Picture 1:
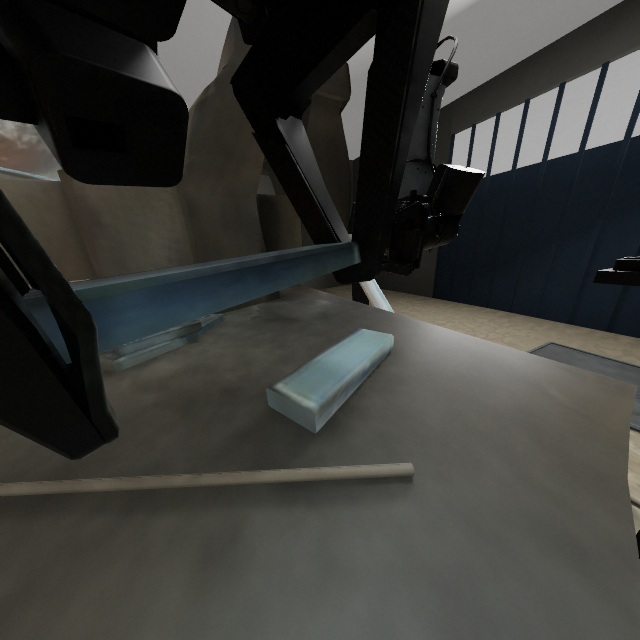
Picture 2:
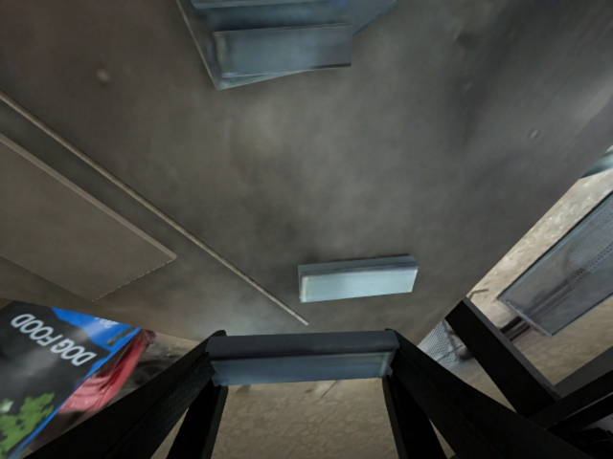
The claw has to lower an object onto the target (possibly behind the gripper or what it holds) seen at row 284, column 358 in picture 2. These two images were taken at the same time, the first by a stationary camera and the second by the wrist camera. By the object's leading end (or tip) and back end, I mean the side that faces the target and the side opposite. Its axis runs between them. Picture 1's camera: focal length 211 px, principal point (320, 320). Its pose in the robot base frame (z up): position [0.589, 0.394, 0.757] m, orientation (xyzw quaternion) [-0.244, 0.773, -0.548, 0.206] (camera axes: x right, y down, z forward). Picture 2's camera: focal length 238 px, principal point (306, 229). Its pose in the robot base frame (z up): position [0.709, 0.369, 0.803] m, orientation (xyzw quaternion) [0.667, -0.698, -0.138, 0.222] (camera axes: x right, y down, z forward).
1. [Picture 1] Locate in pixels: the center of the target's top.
(342, 355)

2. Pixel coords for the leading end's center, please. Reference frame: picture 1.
(262, 285)

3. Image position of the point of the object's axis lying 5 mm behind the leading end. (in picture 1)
(257, 263)

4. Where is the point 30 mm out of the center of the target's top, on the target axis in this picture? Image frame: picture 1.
(340, 276)

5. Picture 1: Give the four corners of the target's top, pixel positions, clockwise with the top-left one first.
(264, 386), (355, 327), (394, 334), (315, 413)

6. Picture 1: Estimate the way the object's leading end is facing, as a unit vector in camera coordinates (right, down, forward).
[0.11, 0.93, 0.36]

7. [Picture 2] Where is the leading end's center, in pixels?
(303, 349)

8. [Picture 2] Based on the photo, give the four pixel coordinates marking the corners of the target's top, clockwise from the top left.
(298, 274), (419, 263), (411, 293), (300, 304)

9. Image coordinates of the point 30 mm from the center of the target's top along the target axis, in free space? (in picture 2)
(383, 338)

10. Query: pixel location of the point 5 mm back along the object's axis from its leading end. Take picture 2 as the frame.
(303, 363)

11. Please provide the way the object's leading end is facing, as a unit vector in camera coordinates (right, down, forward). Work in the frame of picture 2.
[-0.05, -0.48, 0.87]

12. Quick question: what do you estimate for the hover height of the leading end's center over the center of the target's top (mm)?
31.8

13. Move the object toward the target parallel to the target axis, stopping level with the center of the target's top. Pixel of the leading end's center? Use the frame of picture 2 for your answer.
(295, 288)

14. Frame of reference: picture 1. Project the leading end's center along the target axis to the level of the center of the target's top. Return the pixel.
(278, 400)

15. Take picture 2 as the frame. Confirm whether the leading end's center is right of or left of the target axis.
left

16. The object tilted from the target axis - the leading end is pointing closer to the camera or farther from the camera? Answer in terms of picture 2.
farther

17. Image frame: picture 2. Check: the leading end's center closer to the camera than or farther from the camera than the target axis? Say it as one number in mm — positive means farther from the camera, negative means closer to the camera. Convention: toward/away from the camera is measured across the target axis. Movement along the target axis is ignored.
-9.2

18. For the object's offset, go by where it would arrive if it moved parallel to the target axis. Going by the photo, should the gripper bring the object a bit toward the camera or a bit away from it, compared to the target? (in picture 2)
A bit away from the camera, 9.2 mm.

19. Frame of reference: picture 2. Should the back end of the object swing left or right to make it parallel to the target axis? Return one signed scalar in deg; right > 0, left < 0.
4.1

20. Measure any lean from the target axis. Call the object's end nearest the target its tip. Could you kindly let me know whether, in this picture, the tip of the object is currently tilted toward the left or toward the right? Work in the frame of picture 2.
The tip is tilted toward the right.
